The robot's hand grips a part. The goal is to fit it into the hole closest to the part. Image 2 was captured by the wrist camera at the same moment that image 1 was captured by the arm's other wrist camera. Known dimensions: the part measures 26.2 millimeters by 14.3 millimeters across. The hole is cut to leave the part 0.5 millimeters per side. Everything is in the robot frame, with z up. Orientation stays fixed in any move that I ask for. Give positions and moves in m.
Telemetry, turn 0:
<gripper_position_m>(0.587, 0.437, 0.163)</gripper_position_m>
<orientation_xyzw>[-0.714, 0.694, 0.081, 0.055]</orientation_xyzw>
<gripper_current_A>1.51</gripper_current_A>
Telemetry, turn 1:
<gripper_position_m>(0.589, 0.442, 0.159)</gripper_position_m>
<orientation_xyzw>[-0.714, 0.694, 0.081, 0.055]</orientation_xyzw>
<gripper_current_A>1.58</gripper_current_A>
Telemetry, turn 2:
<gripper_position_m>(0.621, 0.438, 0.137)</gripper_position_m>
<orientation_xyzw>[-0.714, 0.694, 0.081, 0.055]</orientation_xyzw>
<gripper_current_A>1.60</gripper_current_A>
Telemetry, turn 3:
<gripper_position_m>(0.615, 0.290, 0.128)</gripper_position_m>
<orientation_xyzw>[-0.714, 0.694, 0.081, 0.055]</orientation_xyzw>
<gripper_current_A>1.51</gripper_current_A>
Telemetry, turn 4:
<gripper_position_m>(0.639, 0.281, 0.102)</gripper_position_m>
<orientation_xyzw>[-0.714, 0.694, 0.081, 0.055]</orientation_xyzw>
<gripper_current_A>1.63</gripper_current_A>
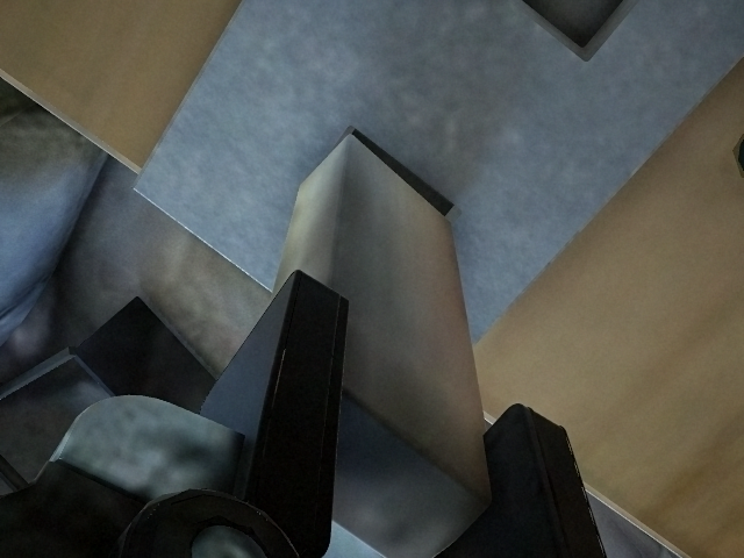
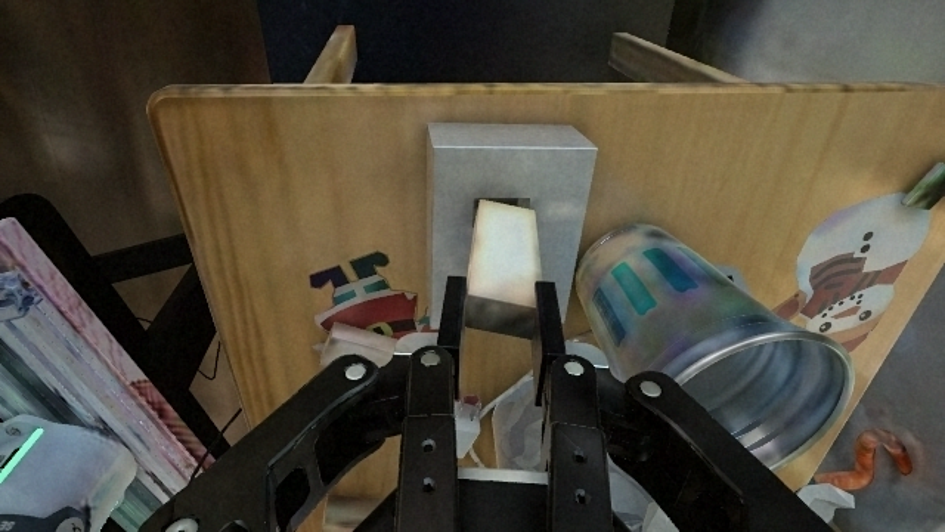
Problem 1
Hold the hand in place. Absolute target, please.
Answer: (0.639, 0.281, 0.102)
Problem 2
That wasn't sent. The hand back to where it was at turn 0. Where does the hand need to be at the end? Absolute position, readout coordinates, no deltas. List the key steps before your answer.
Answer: Now at (0.639, 0.281, 0.102)
Move by (-0.052, 0.156, 0.061)
x: 0.639 - 0.052 = 0.587
y: 0.281 + 0.156 = 0.437
z: 0.102 + 0.061 = 0.163
Final answer: (0.587, 0.437, 0.163)
